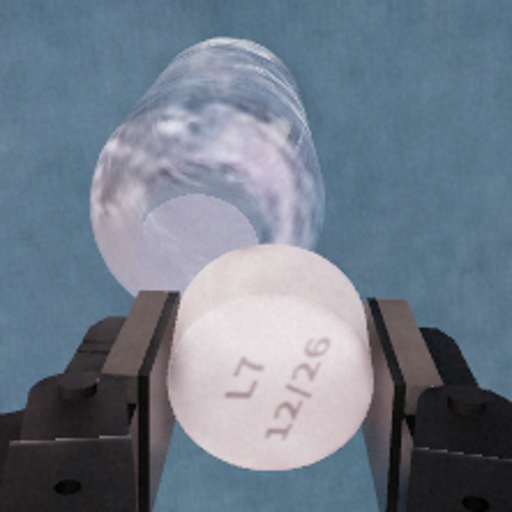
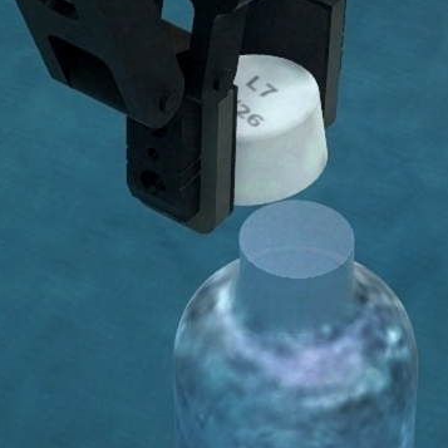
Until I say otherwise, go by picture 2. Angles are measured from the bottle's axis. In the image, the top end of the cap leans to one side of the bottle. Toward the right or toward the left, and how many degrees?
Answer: Toward the left, 6°
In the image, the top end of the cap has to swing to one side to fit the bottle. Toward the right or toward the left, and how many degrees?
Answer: Toward the right, 6°
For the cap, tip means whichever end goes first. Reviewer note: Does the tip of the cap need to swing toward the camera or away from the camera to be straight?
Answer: The tip needs to swing 5° away from the camera.
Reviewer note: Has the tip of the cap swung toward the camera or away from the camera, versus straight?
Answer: The tip has swung 5° toward the camera.
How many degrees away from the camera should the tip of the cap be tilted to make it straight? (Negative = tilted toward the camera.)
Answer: 5°
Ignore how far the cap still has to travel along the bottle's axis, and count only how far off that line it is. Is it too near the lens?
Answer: Yes
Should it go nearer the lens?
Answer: No
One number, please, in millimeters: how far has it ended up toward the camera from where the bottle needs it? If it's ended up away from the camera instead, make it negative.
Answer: +11 mm
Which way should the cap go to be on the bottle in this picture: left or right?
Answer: right
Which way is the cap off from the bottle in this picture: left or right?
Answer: left
